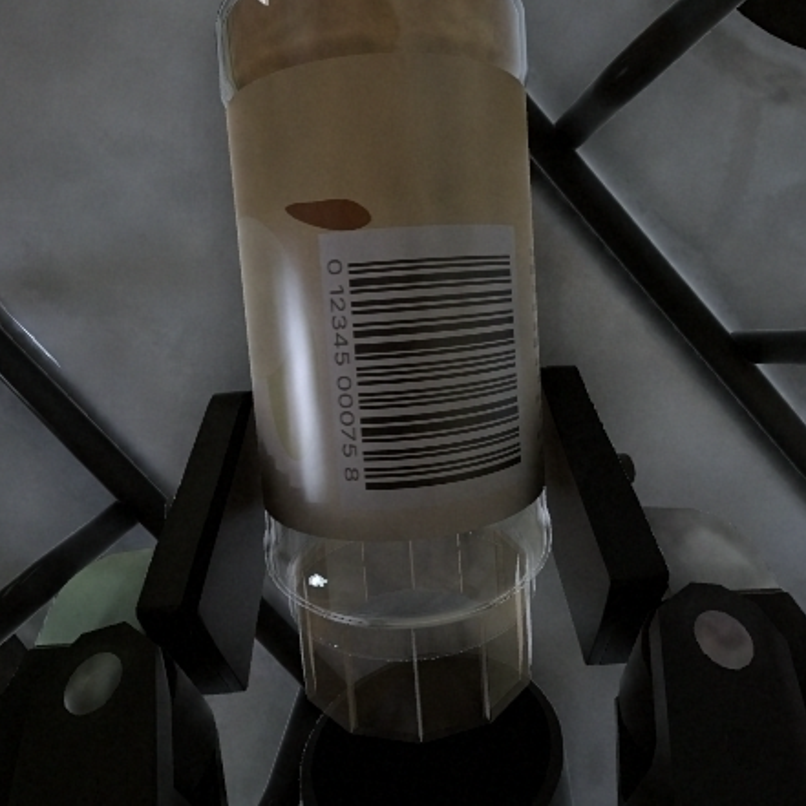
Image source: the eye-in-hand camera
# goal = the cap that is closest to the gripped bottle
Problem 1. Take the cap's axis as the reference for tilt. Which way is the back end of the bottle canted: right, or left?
It's canted right.
